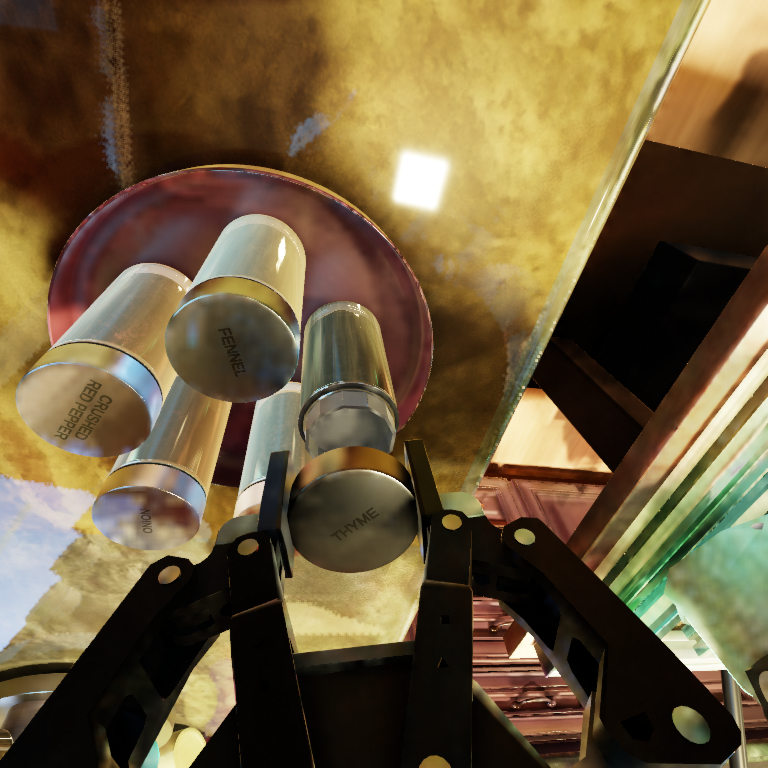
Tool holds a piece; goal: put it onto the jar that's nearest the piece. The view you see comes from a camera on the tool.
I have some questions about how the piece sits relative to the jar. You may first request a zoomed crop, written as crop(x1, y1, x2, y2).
crop(270, 310, 520, 560)
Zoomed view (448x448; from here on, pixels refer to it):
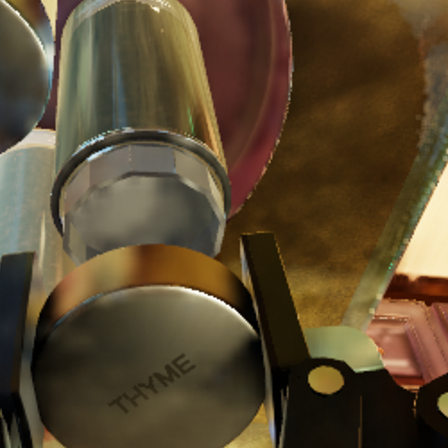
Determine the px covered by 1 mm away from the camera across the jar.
3.3
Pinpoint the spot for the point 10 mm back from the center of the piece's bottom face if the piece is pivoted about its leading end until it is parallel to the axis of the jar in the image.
(152, 381)
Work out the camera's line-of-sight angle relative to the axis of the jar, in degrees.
43
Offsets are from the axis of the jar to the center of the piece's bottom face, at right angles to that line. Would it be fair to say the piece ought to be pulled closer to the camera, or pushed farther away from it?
pushed
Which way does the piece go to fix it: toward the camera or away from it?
Away from the camera, 2.5 mm.
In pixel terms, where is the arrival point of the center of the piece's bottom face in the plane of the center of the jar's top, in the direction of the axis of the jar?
(141, 226)
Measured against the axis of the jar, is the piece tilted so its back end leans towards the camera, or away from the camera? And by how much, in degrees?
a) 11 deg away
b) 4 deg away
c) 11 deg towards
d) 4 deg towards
c
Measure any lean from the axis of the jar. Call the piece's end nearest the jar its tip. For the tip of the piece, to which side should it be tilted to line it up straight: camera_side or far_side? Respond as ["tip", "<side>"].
["tip", "camera_side"]
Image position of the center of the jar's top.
(144, 234)
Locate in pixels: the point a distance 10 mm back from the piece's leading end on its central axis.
(151, 373)
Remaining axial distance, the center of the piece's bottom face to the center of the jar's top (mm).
32.2 mm
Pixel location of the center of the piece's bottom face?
(149, 338)
